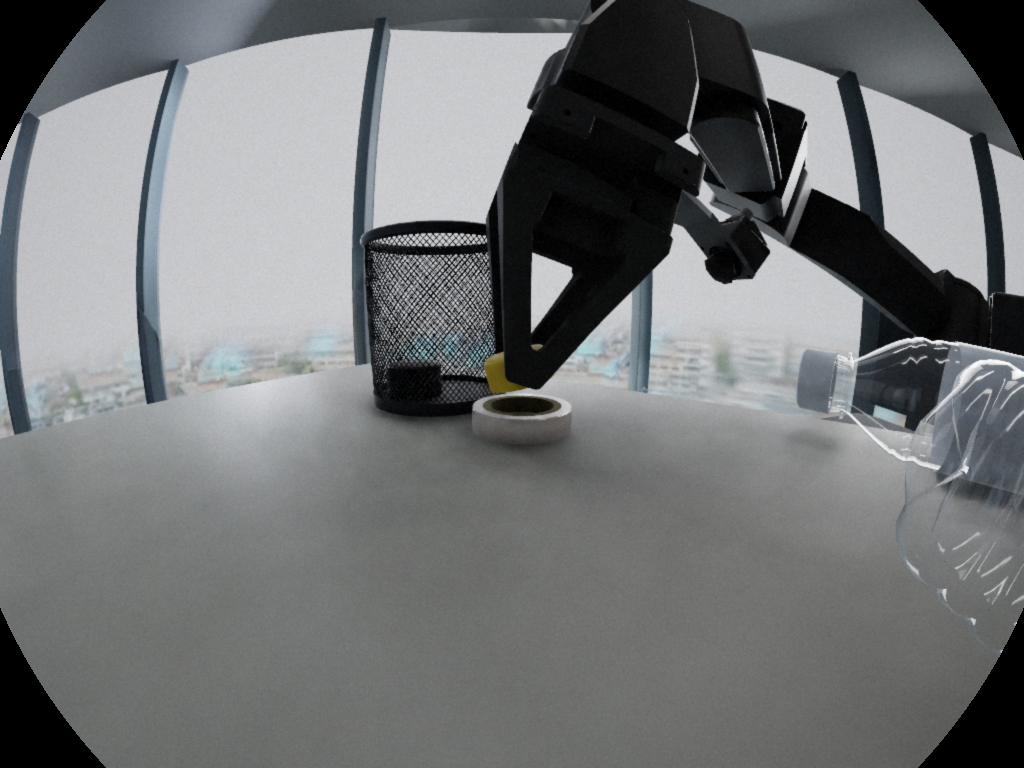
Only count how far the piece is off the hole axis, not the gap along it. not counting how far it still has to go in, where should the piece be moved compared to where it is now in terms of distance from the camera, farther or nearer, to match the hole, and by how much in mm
farther, 11.8 mm

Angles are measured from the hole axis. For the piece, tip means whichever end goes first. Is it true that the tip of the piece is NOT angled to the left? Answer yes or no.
yes

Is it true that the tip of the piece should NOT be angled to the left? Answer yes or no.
no

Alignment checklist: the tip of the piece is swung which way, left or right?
right

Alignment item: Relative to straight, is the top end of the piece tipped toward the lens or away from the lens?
The top end is tipped 2° toward the lens.
